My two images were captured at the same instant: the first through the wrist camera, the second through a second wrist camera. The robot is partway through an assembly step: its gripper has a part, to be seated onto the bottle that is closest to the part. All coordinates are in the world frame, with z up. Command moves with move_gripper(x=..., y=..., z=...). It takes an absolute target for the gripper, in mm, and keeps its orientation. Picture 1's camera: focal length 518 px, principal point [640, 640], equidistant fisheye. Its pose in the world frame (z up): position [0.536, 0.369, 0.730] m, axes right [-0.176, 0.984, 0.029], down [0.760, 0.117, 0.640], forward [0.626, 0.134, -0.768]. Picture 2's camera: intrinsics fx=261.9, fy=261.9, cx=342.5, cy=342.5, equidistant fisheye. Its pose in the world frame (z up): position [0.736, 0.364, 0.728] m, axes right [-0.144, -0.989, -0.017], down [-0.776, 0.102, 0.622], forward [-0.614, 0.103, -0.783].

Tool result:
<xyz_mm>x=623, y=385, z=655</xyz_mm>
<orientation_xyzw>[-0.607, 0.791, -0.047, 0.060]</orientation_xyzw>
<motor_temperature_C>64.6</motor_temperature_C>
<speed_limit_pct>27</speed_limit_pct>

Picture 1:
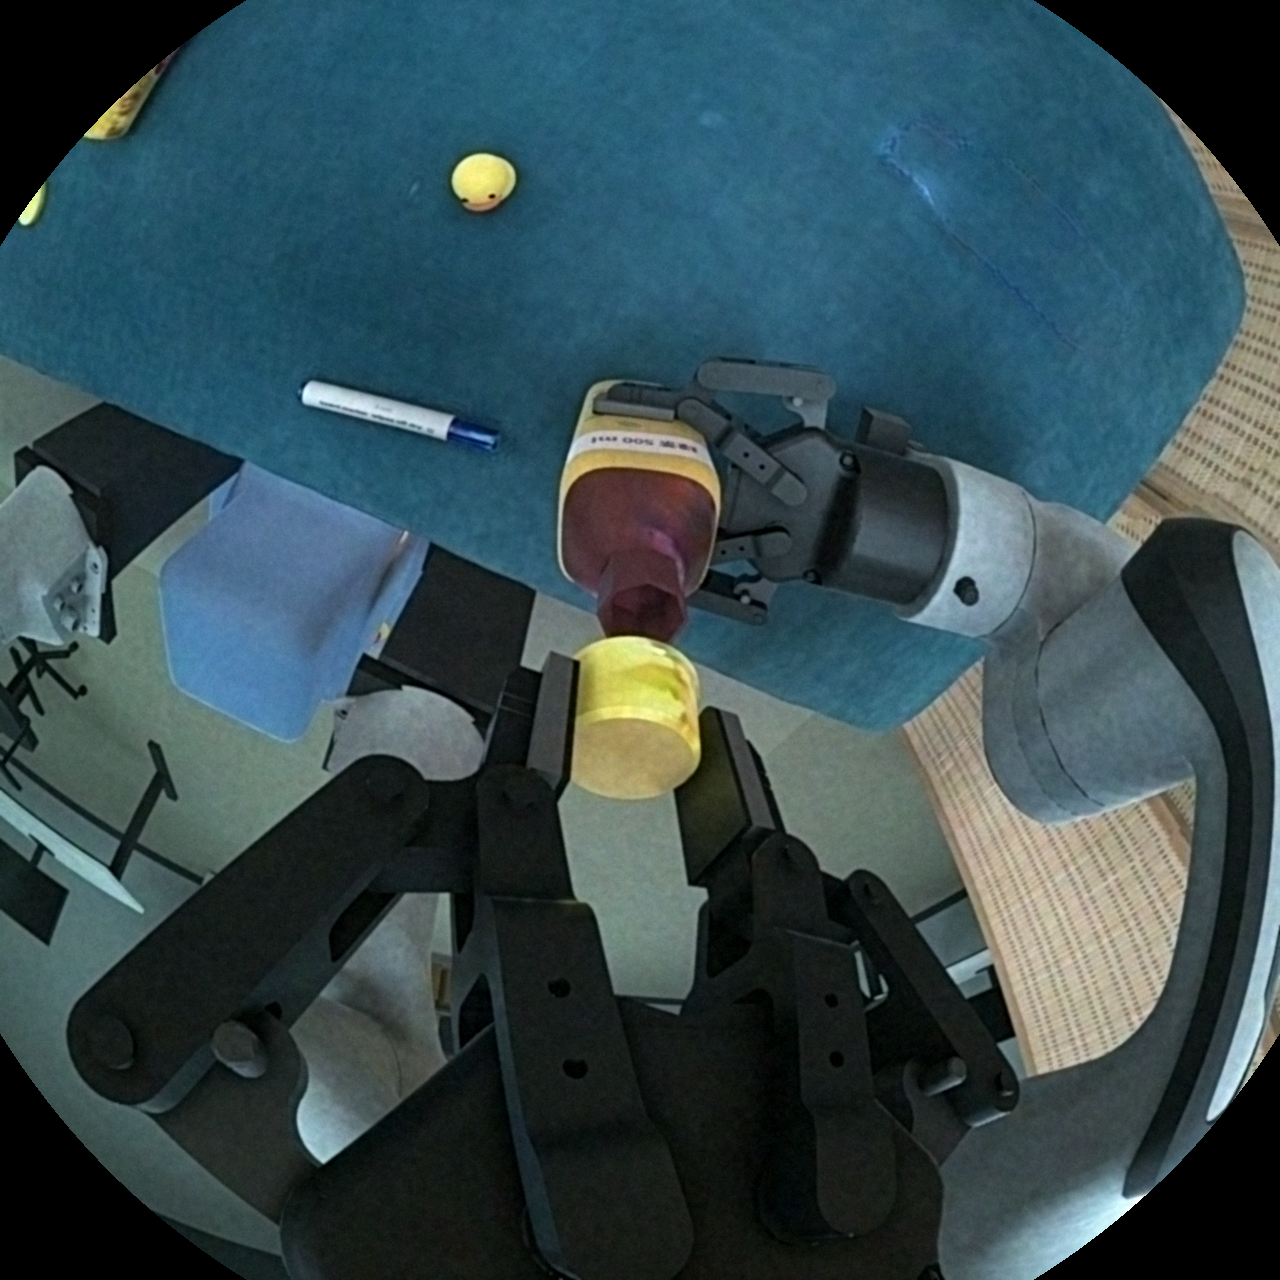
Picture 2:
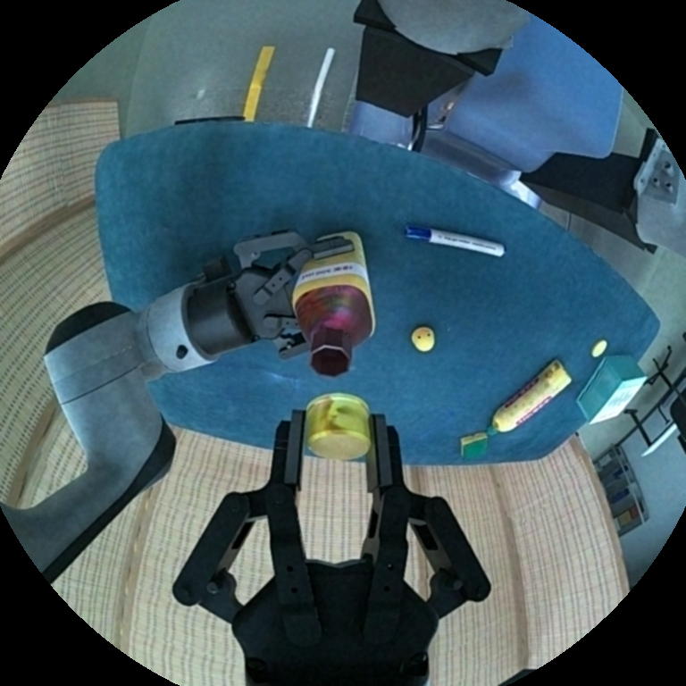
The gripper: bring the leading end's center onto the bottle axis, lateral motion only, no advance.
move_gripper(x=628, y=390, z=655)
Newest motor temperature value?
64.6 C
